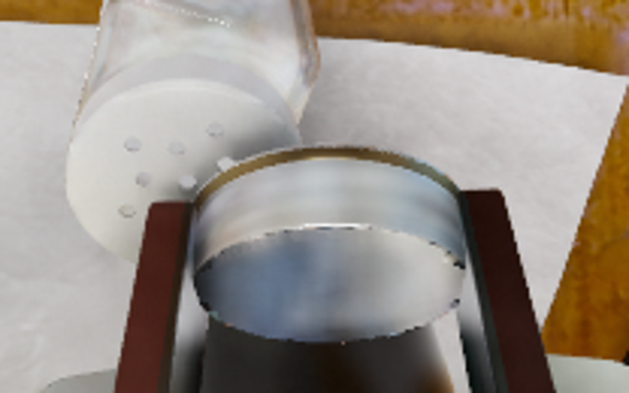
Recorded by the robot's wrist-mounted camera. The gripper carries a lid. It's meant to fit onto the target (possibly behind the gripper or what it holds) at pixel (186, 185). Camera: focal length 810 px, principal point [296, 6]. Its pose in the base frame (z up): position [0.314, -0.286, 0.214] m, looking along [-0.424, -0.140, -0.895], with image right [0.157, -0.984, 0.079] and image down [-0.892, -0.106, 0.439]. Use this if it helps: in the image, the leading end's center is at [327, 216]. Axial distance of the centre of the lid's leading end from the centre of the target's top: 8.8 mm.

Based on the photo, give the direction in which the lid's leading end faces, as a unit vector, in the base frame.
[0.37, -0.01, -0.93]
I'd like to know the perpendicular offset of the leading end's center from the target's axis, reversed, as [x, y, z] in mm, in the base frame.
[-3.0, 22.8, 0.0]
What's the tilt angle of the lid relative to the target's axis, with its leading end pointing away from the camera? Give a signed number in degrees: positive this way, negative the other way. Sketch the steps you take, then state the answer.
If it were straight, the lid would be seen about 41° from end-on
It's seen about 62° from end-on
Its back end leans 62 - 41 = 21° away from the camera, so its leading end points towards the camera
So: -21
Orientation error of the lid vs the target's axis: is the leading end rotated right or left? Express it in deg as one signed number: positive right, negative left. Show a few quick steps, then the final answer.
Leading end at [327, 216]
10 mm back along its center line: [330, 276]
If it were straight, that would be at [335, 261]
The difference has a component of 4.9 px left
At about 6.59 px/mm, that's 4.9 / 6.59 = 0.7 mm
Its back end leans asin(0.7 / 10) = 4° that way, so its leading end points right
So: +4
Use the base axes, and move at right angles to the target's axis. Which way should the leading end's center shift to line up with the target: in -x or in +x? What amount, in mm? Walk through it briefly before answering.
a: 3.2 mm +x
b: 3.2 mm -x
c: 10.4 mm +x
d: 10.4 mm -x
Move right ≈ -23.0 mm, along [0.18, -0.98, 0.00]
Move away from the camera ≈ -1.0 mm, along [-0.98, -0.18, 0.00]
x: -23.0 × 0.18 + -1.0 × -0.98 = -3.2 mm
So: b
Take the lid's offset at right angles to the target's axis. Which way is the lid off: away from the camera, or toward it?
away
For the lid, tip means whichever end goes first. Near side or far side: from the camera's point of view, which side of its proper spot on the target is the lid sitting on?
Far side
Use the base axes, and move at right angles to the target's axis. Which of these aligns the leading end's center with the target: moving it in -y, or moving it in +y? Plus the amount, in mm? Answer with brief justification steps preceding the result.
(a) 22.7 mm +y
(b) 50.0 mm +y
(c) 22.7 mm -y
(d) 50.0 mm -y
Move right ≈ -23.0 mm, along [0.18, -0.98, 0.00]
Move away from the camera ≈ -1.0 mm, along [-0.98, -0.18, 0.00]
y: -23.0 × -0.98 + -1.0 × -0.18 = 22.7 mm
So: a
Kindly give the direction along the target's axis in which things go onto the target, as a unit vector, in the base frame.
[0.00, 0.00, -1.00]
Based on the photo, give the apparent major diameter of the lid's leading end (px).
275 px
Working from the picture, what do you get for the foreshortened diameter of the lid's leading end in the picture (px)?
134 px
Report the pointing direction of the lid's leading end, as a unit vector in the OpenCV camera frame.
[-0.01, -0.74, 0.68]
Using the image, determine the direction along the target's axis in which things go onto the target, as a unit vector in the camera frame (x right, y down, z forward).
[-0.08, -0.44, 0.89]
